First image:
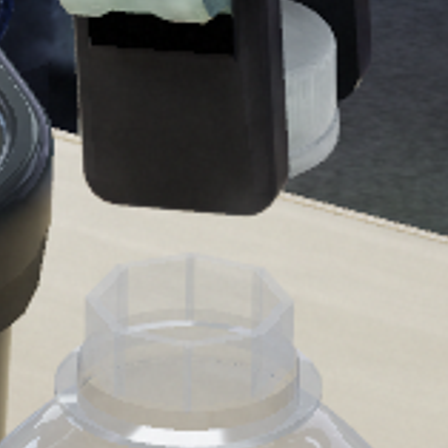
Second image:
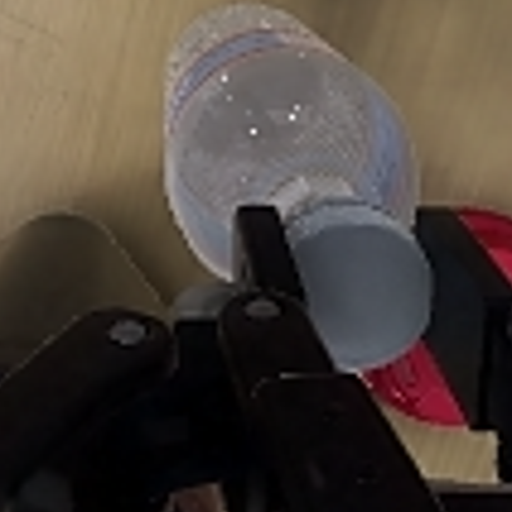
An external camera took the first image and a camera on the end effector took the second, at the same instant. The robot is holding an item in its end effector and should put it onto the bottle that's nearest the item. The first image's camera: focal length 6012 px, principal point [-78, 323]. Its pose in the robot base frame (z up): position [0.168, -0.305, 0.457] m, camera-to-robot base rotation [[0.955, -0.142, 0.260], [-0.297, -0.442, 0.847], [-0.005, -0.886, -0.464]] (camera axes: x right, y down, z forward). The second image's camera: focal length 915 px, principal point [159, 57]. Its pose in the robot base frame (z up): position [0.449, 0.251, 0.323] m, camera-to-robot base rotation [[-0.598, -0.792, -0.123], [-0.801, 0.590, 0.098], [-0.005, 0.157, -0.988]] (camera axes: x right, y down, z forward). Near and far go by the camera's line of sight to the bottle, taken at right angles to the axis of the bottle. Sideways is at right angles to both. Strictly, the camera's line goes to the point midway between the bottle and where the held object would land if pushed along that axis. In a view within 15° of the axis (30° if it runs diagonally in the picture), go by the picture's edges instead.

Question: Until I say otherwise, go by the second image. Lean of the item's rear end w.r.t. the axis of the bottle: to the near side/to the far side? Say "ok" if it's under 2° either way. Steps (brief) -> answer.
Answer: If it were straight, the item would be seen about 25° from end-on
It's seen about 24° from end-on
Its rear end leans 25 - 24 = 1° to the near side, so its leading end points to the far side
Answer: ok
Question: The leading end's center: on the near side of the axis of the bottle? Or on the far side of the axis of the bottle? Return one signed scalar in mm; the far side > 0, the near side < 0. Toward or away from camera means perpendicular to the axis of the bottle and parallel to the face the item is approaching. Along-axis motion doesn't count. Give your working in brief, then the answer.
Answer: The second image: leading end at [341, 271], bottle at [322, 239]
The first image: leading end at [208, 132], bottle at [189, 299]
Let g be the gap along the axis, d the offset away from the second image's camera, and s the offset to the right in the second image
s ≈ 0.6 mm
In the second image it looks 6.6 mm out along the axis: 0.38 g + 0.92 d = 6.6
In the first image it looks 18.8 mm out along the axis: 0.89 g - 0.08 d - 0.45 s = 18.8
Solving: g = 21.3 mm, d = -1.6 mm
Answer: -1.6
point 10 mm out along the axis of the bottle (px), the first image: [190, 220]
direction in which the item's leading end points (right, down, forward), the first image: [-0.01, 0.88, 0.47]
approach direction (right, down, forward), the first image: [0.01, 0.89, 0.46]
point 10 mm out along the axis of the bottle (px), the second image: [331, 257]
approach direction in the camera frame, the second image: [0.01, -0.16, 0.99]
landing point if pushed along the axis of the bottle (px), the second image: [321, 231]
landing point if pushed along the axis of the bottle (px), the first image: [205, 300]
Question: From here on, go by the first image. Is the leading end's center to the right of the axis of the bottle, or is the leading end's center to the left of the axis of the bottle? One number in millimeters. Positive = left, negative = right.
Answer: -1.8
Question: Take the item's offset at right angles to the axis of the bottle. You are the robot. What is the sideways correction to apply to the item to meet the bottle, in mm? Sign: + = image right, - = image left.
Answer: -1.8 mm
